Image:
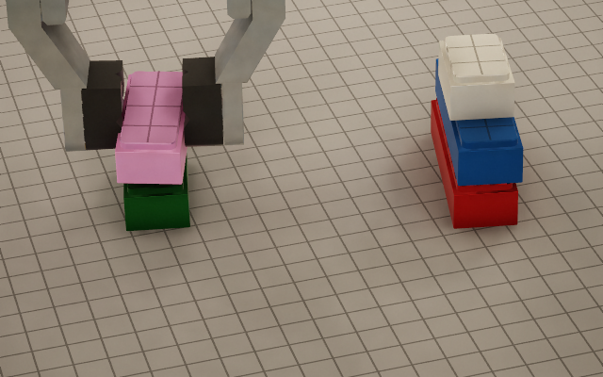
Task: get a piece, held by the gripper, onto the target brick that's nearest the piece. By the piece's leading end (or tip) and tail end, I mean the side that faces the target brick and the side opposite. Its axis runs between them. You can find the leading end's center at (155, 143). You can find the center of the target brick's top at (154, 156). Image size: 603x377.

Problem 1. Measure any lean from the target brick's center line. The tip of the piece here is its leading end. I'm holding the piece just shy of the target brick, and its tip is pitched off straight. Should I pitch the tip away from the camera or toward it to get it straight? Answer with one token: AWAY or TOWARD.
TOWARD

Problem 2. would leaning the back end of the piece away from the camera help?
yes

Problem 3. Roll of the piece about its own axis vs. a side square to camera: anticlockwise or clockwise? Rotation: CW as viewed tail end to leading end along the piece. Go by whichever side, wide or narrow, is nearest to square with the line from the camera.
clockwise

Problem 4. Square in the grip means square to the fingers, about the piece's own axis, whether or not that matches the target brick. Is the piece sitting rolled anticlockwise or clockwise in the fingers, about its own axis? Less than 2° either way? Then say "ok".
clockwise

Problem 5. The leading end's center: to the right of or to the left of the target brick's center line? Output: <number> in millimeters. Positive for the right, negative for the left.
1

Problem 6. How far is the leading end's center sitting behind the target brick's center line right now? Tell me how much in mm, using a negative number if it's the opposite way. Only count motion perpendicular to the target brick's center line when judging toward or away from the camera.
-3

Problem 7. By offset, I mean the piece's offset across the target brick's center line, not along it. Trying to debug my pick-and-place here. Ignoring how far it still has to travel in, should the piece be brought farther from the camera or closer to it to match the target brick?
Farther

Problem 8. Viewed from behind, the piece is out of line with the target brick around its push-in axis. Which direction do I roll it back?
Counterclockwise
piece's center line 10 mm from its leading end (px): (153, 111)
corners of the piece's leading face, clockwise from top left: (130, 104), (193, 105), (182, 184), (117, 183)
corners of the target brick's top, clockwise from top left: (126, 127), (181, 124), (183, 185), (126, 188)
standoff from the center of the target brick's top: 5 mm
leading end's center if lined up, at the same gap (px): (153, 138)
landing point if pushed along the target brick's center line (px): (157, 161)
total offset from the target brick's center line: 3 mm
